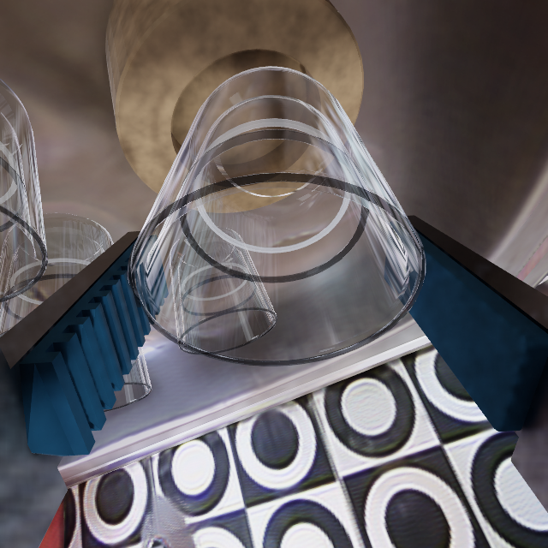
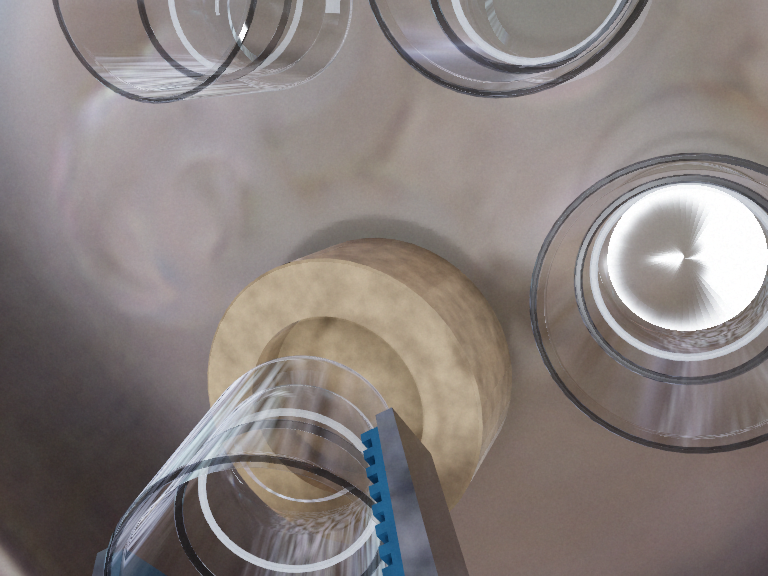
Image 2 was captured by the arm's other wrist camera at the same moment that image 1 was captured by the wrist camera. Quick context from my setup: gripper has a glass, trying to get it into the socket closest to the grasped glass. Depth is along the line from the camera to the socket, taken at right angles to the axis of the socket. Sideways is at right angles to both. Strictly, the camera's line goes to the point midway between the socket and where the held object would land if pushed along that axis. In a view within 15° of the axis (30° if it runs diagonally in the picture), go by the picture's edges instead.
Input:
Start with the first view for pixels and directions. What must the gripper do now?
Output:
Swing the glass's back end 11° to the right and 17° further from the camera, pivoting on its leading end. Move the glass 4.2 mm to the left and 1.0 mm further from the camera. Then push it straight in.
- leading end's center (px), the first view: x=270, y=147
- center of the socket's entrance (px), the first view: x=249, y=130
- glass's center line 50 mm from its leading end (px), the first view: x=275, y=262
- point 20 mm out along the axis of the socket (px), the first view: x=266, y=171
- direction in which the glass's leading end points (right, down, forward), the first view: [-0.03, -0.75, 0.66]
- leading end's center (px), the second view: x=305, y=437
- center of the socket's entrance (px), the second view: x=333, y=407
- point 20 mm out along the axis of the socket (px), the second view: x=298, y=437
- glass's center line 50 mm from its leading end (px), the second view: x=271, y=561
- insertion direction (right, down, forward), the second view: [0.37, -0.22, 0.90]
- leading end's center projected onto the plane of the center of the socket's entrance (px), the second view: x=327, y=419
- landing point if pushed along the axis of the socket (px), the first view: x=259, y=122
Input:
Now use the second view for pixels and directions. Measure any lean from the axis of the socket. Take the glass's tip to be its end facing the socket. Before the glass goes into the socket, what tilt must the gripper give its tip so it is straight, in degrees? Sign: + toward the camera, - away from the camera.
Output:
+13°
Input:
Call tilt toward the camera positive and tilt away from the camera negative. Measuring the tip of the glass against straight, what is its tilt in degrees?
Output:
-13°
